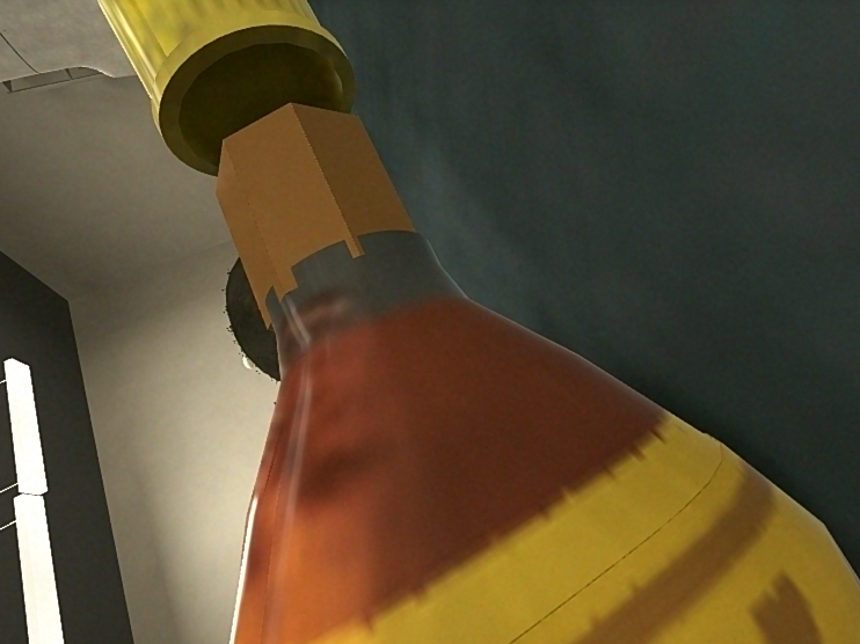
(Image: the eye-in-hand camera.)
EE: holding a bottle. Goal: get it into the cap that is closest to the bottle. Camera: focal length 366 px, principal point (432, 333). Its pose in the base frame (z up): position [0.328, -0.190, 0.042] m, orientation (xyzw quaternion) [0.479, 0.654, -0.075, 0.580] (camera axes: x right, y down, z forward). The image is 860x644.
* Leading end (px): (302, 174)
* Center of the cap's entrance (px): (268, 117)
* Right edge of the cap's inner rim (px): (342, 84)
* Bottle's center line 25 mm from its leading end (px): (361, 308)
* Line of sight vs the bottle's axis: 51°
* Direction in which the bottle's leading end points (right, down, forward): [-0.42, -0.89, 0.19]
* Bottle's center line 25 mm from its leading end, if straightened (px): (376, 308)
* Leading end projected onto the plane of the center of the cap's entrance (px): (263, 104)
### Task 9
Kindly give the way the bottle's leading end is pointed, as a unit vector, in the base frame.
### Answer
[-0.56, -0.82, -0.11]
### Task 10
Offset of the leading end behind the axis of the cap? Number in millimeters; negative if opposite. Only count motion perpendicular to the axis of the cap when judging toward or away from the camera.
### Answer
-3.2
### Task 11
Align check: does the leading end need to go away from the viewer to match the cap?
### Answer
Yes
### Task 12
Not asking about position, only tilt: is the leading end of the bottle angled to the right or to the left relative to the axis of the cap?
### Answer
Right
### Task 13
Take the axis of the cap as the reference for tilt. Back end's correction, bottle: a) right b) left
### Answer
a
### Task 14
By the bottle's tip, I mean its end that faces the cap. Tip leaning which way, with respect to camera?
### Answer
Away from the camera.
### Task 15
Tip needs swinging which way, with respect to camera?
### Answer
Toward the camera.
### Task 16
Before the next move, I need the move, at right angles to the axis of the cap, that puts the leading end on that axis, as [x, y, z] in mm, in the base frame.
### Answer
[2.3, -2.2, -0.4]
